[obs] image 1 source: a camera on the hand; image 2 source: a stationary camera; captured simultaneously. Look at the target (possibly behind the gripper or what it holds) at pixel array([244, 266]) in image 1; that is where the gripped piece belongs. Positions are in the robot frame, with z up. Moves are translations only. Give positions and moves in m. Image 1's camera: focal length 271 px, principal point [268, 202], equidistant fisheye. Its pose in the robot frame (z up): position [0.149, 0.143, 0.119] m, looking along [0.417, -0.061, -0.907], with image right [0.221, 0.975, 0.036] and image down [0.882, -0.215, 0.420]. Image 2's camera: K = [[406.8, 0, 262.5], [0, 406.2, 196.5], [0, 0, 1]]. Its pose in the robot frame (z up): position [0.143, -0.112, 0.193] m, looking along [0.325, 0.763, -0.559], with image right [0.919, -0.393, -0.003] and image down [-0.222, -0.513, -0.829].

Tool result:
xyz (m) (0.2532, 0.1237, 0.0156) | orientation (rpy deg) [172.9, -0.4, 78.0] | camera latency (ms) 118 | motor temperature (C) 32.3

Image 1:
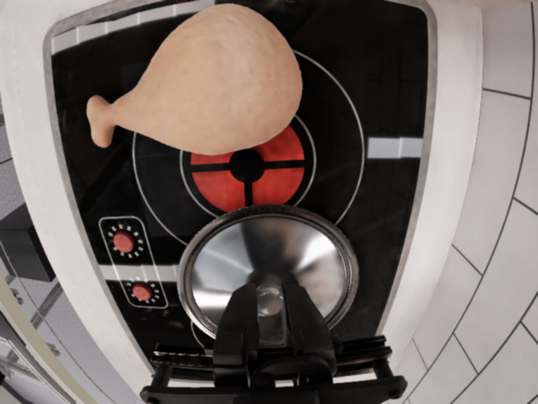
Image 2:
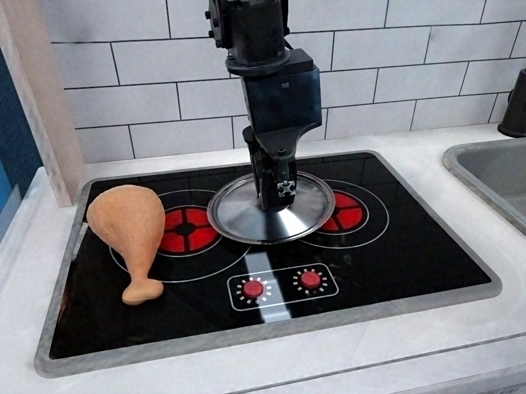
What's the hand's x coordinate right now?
0.2532 m
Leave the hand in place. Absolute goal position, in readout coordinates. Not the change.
(0.2532, 0.1237, 0.0156)
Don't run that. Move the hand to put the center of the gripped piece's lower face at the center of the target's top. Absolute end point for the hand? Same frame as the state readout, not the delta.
(0.2396, 0.1132, 0.0097)
